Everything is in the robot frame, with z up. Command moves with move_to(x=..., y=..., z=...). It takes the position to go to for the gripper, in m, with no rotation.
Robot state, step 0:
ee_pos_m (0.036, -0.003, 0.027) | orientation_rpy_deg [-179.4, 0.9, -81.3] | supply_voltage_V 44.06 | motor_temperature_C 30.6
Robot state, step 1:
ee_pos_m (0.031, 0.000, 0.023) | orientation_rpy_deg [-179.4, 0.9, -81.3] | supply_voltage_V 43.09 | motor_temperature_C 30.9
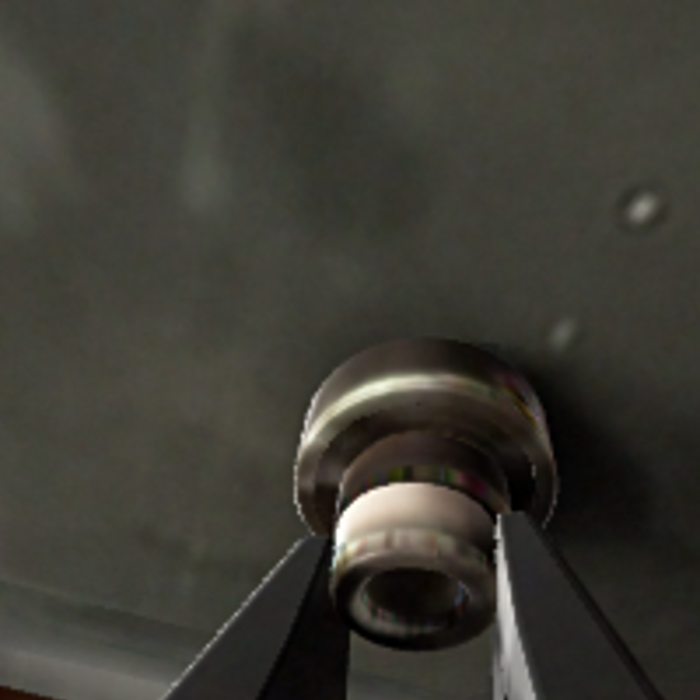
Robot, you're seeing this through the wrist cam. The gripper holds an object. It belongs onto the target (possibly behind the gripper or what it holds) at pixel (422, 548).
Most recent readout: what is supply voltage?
43.09 V
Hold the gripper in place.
move_to(x=0.031, y=0.000, z=0.023)
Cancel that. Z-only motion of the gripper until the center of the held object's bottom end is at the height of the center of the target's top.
move_to(x=0.031, y=0.000, z=0.022)
